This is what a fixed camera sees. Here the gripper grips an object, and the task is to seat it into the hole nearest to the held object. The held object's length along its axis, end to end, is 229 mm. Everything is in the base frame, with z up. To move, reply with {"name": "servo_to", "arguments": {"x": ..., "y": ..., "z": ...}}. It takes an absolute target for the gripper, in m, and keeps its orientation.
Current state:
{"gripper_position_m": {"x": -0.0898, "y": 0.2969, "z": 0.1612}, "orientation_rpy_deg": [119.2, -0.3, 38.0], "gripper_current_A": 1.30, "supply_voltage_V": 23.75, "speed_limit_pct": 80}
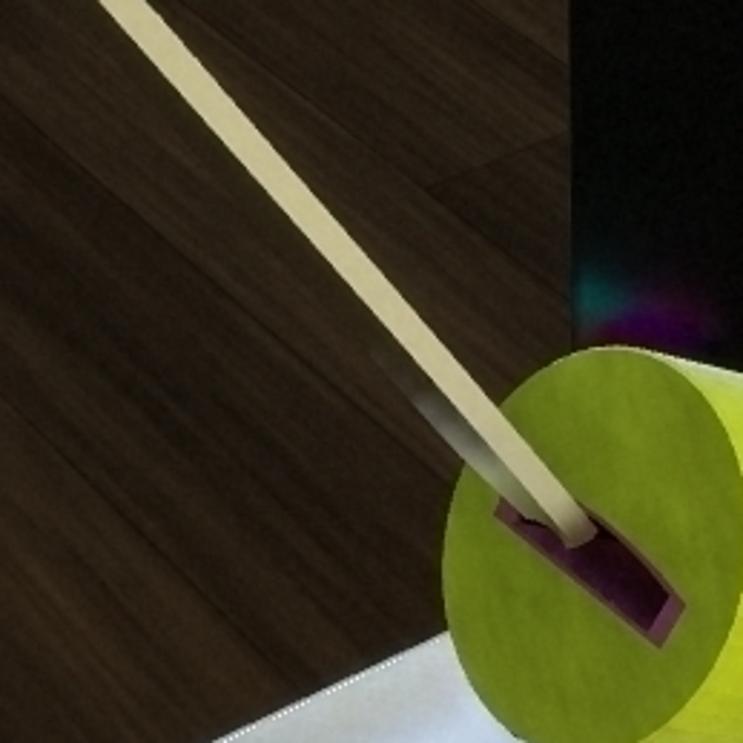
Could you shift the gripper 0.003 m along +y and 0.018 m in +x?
{"name": "servo_to", "arguments": {"x": -0.0718, "y": 0.2999, "z": 0.1612}}
